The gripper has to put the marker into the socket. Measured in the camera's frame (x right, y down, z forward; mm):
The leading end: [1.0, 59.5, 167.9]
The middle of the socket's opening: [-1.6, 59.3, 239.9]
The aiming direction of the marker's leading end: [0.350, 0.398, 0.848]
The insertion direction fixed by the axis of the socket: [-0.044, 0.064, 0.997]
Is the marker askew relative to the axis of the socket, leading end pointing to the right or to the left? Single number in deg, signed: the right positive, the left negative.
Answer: 23
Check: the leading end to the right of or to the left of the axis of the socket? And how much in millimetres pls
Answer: Left, 0.5 mm
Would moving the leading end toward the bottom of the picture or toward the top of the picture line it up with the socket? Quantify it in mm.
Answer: Up, 4.8 mm
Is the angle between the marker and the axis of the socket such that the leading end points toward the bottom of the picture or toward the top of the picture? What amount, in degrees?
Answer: Down, 20 deg
